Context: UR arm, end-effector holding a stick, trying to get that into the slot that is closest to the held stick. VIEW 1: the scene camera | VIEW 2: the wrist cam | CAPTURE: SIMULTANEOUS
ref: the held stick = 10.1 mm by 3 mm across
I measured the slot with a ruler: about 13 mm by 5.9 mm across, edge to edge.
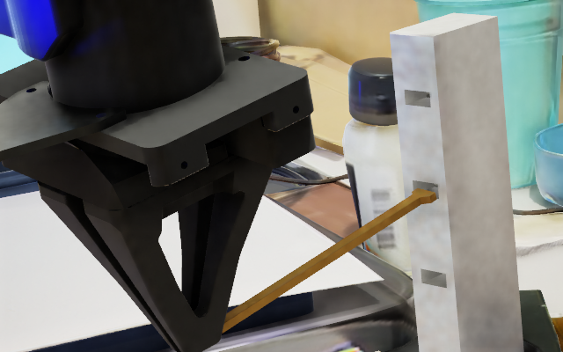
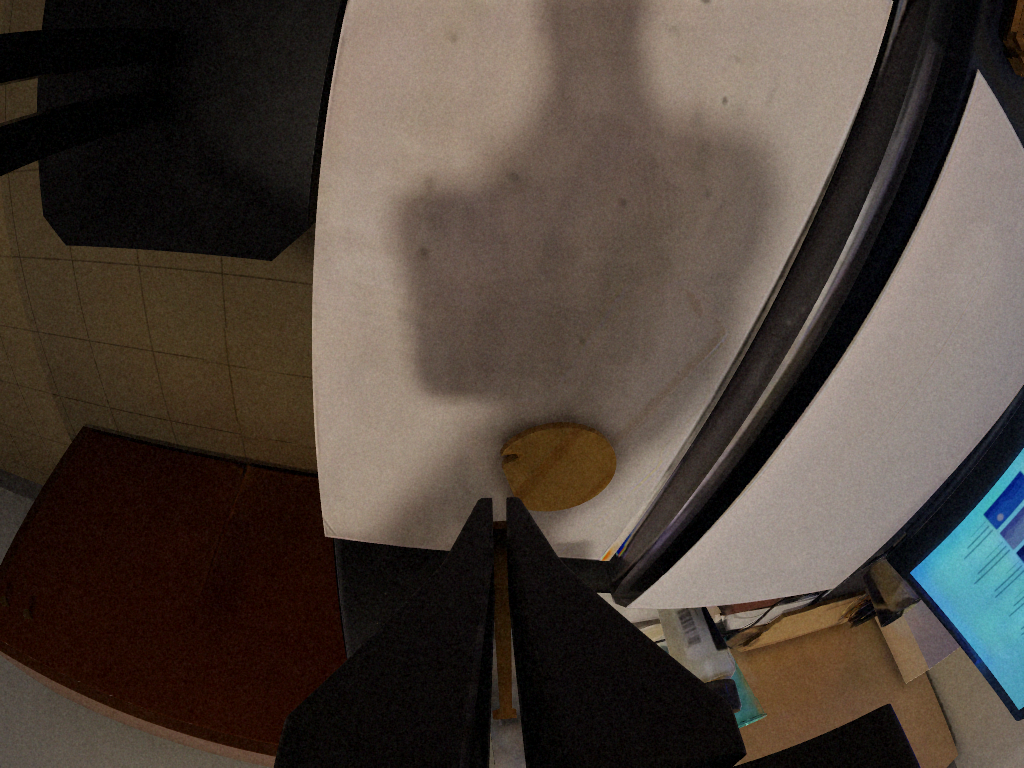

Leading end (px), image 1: (427, 193)
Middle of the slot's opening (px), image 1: (425, 189)
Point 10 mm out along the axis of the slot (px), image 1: (407, 196)
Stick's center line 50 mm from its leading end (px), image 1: (330, 255)
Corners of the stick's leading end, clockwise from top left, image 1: (417, 187), (435, 192), (437, 199), (419, 194)
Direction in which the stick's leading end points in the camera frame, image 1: [0.74, -0.45, 0.51]
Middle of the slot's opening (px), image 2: (513, 716)
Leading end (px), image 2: (504, 715)
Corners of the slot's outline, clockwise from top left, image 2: (497, 712), (528, 708), (530, 720), (499, 724)
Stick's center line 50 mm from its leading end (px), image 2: (502, 658)
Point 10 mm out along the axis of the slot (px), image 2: (512, 712)
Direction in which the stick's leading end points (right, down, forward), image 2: [0.01, 0.91, 0.41]
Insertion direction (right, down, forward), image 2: [0.08, 0.79, 0.61]
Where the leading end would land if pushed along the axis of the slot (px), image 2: (505, 717)
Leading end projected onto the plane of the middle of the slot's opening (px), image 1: (432, 191)

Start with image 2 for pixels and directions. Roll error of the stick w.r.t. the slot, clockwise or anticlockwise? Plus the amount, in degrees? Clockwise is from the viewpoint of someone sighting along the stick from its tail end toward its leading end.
Clockwise, 1°

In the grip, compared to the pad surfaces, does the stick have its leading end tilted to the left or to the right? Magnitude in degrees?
Right, 1°

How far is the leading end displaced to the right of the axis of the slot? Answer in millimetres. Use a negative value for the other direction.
-3.5

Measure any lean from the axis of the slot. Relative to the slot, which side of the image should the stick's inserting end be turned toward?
Right

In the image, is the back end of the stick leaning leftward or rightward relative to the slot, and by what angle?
Rightward, 4°

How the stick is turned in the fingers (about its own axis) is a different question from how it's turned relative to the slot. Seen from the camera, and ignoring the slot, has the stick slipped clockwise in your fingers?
No

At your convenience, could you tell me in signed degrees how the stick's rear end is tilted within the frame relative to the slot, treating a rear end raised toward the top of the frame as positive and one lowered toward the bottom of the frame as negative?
+13°

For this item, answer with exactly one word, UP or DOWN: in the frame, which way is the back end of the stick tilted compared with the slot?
UP

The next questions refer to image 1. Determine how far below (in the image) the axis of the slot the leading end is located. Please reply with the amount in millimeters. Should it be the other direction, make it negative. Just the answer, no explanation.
1.6

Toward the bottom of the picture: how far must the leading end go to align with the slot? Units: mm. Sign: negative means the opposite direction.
-1.6
